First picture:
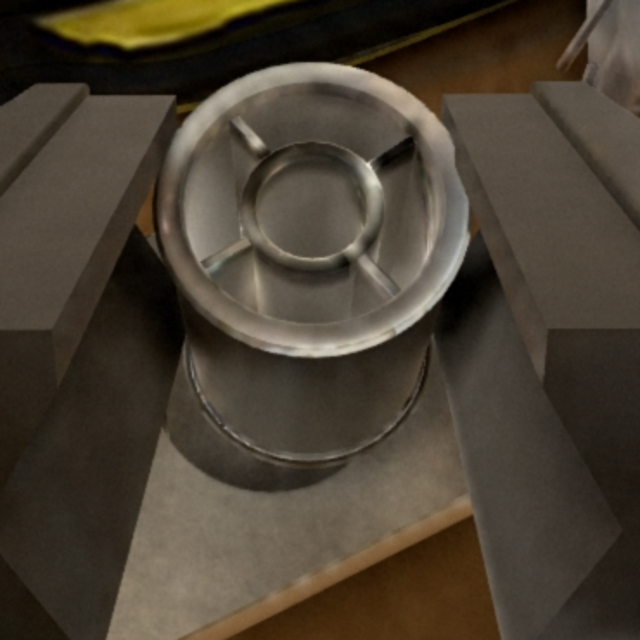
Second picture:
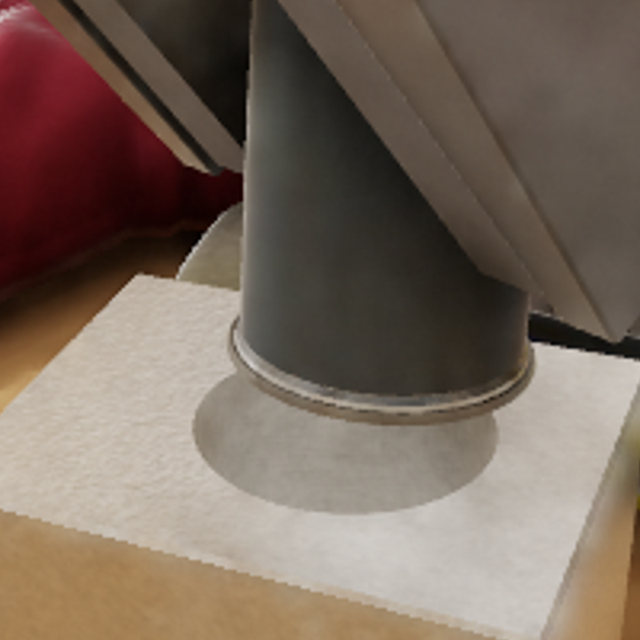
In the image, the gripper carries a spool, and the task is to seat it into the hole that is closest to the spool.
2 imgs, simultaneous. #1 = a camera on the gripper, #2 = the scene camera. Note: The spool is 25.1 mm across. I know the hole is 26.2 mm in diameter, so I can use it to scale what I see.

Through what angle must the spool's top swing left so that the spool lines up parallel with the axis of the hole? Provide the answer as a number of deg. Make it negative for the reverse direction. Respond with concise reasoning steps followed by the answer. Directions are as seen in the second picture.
Lower end at (378, 350)
10 mm back along its center line: (387, 240)
If it were straight, that would be at (380, 242)
The difference has a component of 6.5 px right
At about 12.74 px/mm, that's 6.5 / 12.74 = 0.5 mm
Its top leans asin(0.5 / 10) = 3° that way, so its lower end points left
Answer: +3
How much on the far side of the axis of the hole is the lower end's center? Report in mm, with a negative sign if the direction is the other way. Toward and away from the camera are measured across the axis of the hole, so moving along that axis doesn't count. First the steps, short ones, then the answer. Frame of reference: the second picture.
The second picture: lower end at (378, 350), hole at (342, 425)
The first picture: lower end at (307, 349), hole at (270, 372)
Let g be the gap along the axis, d the offset away from the second picture's camera, and s the offset to the right in the second picture
s ≈ 2.9 mm
In the second picture it looks 6.3 mm out along the axis: 0.84 g + 0.55 d - 0.01 s = 6.3
In the first picture it looks 3.9 mm across the axis (right is positive): -0.66 d + 0.75 s = 3.9
Solving: g = 9.2 mm, d = -2.6 mm
Answer: -2.6
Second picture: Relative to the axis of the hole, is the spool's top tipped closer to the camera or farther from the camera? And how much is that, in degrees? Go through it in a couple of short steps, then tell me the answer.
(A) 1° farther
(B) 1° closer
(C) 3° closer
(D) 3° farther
Lower end at (378, 350)
10 mm back along its center line: (387, 240)
If it were straight, that would be at (380, 242)
The difference has a component of 3.3 px farther from the camera
At about 5.57 px/mm, that's 3.3 / 5.57 = 0.6 mm
Its top leans asin(0.6 / 10) = 3° that way, so its lower end points closer to the camera
Answer: D
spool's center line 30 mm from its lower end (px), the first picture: (311, 220)
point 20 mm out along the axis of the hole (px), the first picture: (267, 320)
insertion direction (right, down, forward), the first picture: [-0.01, 0.18, 0.98]
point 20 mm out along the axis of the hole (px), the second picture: (344, 219)
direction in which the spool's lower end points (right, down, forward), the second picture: [0.02, 0.91, 0.42]
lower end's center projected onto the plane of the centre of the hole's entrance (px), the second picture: (376, 443)
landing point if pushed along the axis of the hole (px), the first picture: (306, 371)
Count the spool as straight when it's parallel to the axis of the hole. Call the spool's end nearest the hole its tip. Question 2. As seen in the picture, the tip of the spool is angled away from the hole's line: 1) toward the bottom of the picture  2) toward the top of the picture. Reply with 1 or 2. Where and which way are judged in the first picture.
1
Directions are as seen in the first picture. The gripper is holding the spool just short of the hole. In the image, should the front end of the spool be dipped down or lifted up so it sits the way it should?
up
